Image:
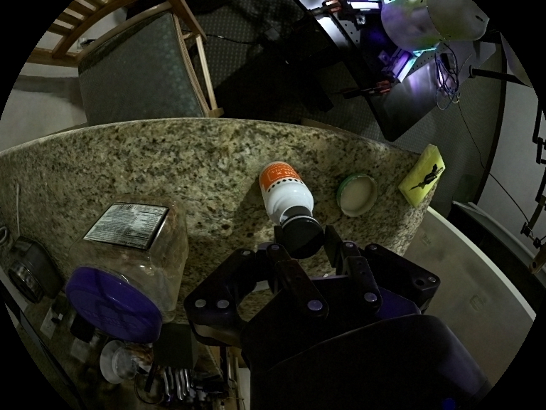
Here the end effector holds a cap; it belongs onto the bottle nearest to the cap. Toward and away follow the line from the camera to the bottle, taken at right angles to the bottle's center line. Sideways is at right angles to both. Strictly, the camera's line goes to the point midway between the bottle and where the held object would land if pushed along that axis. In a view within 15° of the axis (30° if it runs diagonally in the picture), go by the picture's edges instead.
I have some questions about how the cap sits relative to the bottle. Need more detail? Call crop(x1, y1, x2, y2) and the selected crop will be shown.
crop(240, 170, 340, 270)
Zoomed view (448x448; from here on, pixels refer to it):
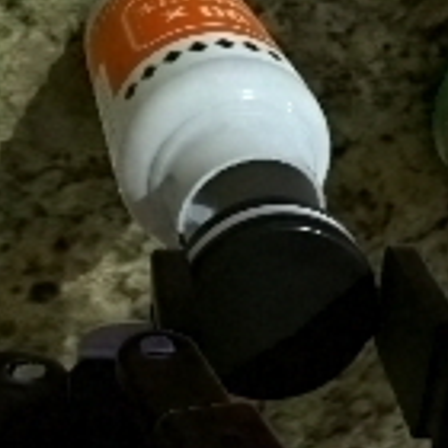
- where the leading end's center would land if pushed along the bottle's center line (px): (257, 263)
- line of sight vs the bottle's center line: 37°
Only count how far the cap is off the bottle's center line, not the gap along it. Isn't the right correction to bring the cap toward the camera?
Yes
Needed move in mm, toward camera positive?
11.0 mm
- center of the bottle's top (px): (252, 220)
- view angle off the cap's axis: 28°
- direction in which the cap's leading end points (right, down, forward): [-0.06, -0.29, 0.96]
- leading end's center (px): (267, 286)
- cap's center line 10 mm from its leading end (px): (276, 308)
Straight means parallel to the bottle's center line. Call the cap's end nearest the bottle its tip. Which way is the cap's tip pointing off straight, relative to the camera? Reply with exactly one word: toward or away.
away
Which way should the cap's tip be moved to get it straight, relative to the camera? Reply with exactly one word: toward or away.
toward
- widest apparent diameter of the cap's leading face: 194 px
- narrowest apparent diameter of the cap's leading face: 170 px
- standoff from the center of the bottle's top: 8.3 mm
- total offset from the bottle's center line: 11.3 mm
